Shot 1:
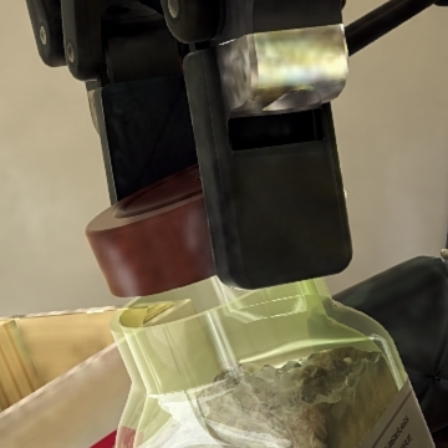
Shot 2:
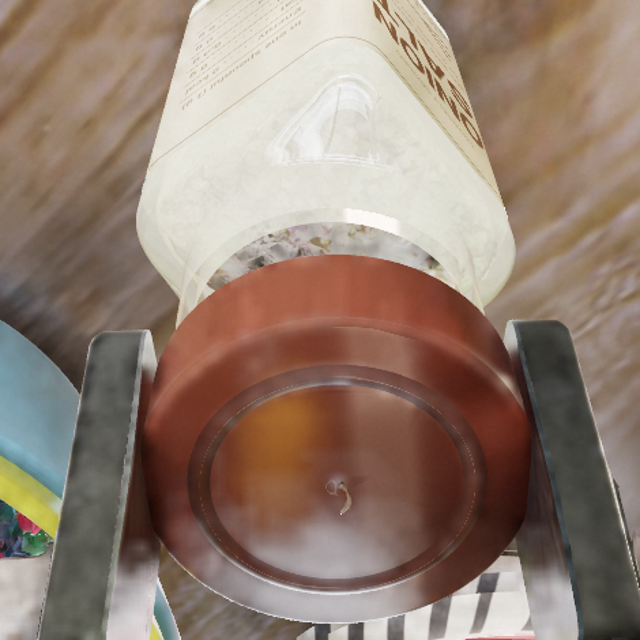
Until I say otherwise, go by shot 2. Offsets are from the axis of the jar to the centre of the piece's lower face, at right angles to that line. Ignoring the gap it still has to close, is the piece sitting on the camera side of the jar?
No
